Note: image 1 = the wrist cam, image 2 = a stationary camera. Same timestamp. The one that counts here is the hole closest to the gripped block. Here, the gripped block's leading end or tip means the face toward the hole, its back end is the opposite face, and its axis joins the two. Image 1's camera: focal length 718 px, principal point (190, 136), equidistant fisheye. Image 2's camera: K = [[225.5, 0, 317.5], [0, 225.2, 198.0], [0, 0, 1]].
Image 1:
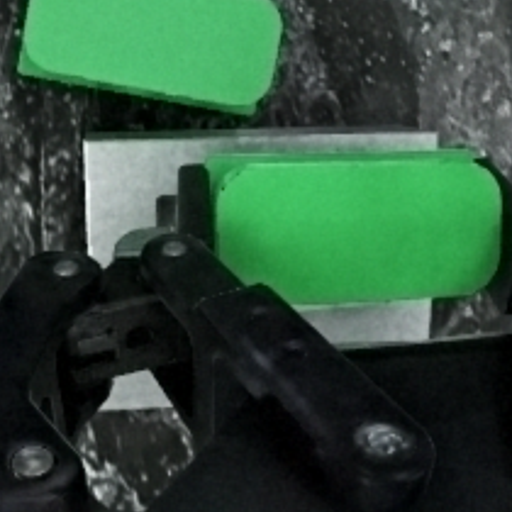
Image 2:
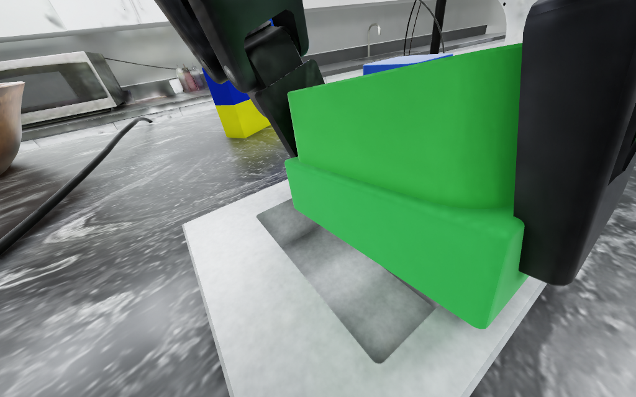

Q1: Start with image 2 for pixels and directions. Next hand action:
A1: Tilt the gripped block's back end 2 deg right and 10 deg to the near side, pivoting on its leading end. Shift the gripped block 15 mm left. Then slide it straight in.
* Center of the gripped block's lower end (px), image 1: (331, 214)
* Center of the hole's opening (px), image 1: (281, 252)
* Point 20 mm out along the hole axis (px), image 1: (303, 273)
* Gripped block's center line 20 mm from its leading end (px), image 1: (346, 223)
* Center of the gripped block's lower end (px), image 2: (388, 222)
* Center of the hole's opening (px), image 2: (338, 238)
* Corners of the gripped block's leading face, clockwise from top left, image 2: (292, 207), (355, 182), (553, 246), (482, 334)
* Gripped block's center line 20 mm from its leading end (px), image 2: (387, 155)
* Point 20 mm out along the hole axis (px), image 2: (332, 186)
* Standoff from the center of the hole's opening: 7 mm
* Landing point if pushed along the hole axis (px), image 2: (387, 239)
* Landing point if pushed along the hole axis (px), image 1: (322, 209)

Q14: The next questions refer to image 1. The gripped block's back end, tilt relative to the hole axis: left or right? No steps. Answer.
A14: Left
